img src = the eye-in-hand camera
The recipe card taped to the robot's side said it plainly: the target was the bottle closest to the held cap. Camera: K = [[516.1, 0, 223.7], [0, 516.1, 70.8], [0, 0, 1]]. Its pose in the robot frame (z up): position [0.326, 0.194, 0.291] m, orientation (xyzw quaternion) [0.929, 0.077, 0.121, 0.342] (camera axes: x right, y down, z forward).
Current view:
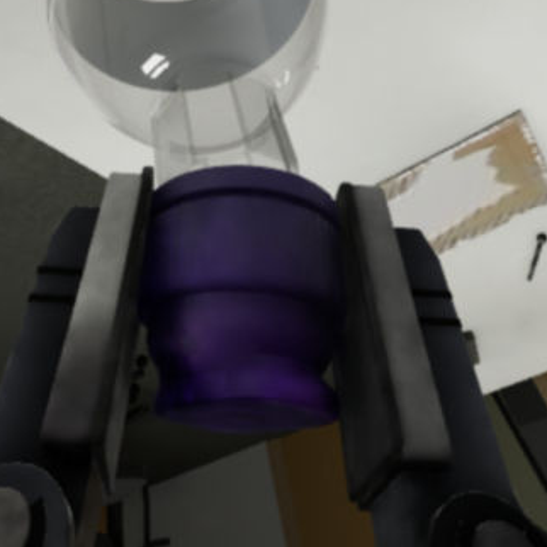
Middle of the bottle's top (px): (234, 195)
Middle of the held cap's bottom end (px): (242, 216)
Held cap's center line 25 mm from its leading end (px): (239, 388)
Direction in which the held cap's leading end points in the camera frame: [0.04, -0.73, 0.68]
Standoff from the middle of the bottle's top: 6.7 mm
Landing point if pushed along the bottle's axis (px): (234, 183)
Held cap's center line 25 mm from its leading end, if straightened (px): (279, 380)
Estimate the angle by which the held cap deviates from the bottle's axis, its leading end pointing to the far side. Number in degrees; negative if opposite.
-4
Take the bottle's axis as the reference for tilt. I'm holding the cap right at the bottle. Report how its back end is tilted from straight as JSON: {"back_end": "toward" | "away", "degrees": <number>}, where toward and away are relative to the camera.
{"back_end": "away", "degrees": 4}
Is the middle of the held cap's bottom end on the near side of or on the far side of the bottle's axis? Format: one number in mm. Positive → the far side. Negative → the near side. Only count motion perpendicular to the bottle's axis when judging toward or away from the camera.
-3.6
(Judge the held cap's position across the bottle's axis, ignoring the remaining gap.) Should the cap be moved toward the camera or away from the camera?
away from the camera
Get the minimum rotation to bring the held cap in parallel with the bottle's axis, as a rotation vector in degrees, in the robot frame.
[-8, 10, 0]
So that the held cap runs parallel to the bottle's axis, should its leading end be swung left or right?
Left
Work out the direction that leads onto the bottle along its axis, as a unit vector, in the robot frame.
[0.00, 0.00, -1.00]
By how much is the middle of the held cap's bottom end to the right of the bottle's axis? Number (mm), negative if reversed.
0.6
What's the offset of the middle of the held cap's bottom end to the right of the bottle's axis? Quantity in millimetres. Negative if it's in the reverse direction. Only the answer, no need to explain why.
0.6
